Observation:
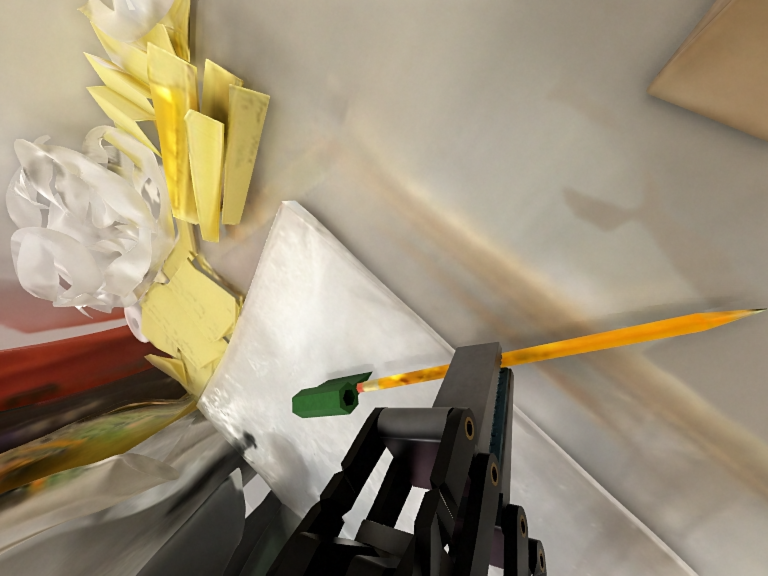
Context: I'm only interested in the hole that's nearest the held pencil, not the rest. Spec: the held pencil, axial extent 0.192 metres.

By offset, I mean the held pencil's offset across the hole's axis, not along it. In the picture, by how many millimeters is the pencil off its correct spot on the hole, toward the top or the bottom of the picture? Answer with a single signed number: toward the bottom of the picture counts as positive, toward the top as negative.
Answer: -5.2 mm
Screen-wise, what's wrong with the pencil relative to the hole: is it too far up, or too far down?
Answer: It's too far up on the screen.
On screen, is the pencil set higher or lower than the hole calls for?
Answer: higher
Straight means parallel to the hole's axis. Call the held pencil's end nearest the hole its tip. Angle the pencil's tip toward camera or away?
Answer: away
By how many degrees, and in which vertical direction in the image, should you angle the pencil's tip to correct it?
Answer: 1.9° up
